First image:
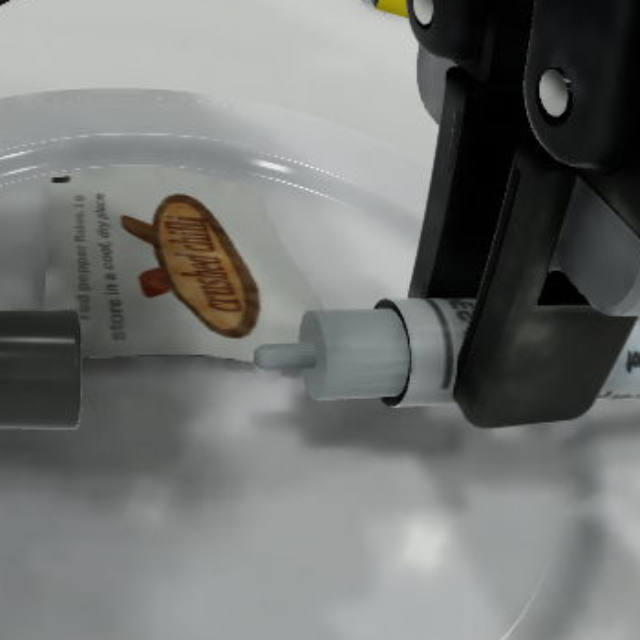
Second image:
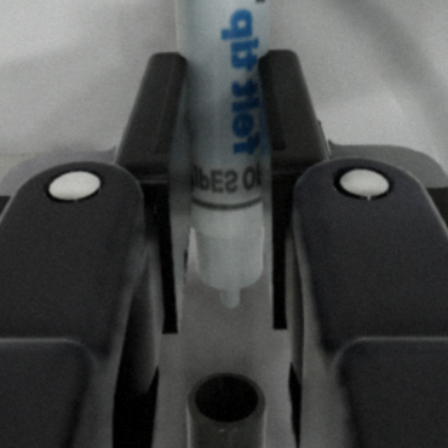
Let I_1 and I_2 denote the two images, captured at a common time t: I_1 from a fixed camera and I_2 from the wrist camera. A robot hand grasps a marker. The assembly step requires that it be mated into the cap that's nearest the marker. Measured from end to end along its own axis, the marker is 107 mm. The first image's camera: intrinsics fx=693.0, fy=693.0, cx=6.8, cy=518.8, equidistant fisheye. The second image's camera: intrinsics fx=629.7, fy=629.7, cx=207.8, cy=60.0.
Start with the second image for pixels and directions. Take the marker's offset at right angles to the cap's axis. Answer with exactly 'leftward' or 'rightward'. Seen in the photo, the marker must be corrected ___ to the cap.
leftward

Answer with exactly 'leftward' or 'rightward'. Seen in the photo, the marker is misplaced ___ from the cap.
rightward

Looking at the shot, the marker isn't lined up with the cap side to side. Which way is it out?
Right

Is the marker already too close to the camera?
Yes

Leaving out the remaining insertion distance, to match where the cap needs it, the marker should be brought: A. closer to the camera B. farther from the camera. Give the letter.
B

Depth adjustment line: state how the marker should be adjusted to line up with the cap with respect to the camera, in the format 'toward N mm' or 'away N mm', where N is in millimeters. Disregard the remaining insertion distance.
away 3.4 mm

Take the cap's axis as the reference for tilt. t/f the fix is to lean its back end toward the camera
false

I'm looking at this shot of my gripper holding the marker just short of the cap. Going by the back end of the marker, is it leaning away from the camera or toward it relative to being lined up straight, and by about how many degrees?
Toward the camera, 7°

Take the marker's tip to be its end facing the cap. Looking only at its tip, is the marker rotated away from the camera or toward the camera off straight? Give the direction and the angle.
Away from the camera, 7°
